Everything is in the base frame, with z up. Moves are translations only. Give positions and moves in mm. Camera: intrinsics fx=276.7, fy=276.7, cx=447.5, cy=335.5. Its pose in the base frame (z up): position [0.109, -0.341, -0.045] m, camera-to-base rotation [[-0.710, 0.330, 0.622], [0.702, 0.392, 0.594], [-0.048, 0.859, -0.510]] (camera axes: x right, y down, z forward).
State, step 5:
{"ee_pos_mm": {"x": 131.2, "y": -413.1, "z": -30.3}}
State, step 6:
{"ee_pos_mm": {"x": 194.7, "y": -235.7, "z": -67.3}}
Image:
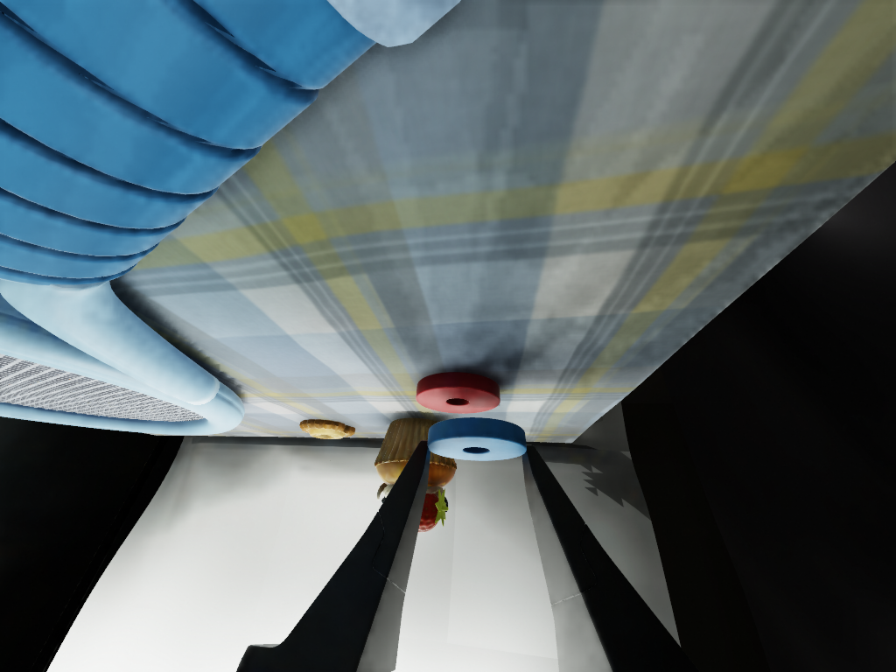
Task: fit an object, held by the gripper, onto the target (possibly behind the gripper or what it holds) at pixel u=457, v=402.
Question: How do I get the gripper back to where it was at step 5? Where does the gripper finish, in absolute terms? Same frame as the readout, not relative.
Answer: {"x": 131.2, "y": -413.1, "z": -30.3}
